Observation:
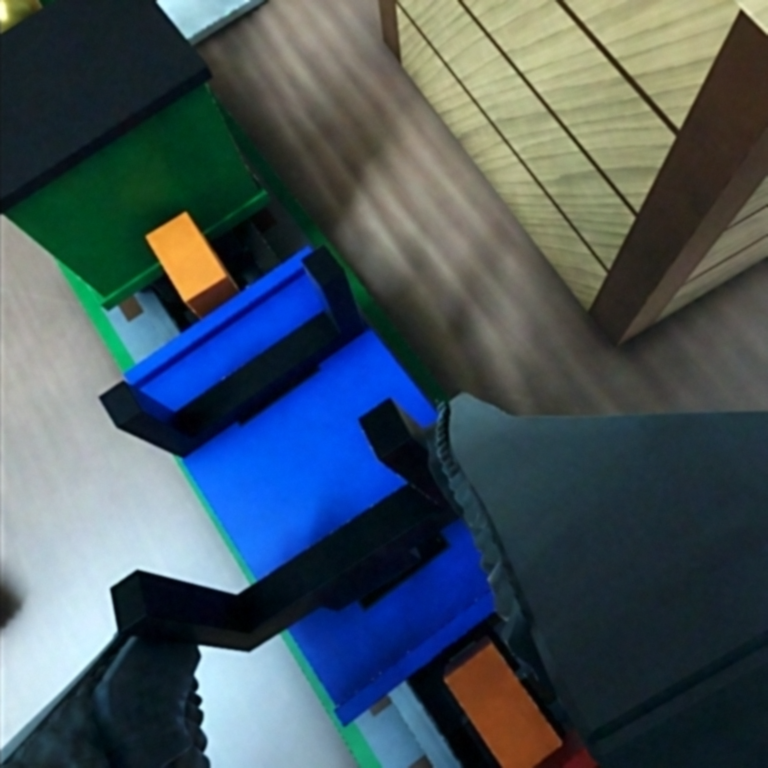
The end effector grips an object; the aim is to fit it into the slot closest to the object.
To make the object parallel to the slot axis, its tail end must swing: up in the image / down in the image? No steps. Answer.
Down
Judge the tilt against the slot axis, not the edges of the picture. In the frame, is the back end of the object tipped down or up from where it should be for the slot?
up
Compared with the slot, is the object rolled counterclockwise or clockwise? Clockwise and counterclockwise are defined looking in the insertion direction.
Clockwise
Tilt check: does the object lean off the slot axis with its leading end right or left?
Right
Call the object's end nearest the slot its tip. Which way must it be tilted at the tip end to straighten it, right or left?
left
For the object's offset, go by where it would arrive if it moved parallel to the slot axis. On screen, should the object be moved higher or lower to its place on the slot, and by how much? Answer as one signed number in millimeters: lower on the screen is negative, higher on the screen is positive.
+3 mm
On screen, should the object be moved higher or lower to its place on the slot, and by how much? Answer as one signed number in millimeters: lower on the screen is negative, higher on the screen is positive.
+3 mm
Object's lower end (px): (376, 570)
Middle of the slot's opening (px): (392, 556)
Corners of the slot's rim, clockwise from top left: (340, 567), (418, 509), (444, 545), (365, 605)
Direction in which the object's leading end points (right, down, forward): [0.42, 0.41, 0.81]
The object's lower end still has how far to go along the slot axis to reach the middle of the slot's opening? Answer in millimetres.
Can't tell exactly from nearly end-on: roughly 5 to 22 mm. A side view would settle it.
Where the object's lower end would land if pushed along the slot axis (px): (384, 571)
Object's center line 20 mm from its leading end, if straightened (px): (364, 567)
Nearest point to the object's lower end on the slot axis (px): (385, 553)
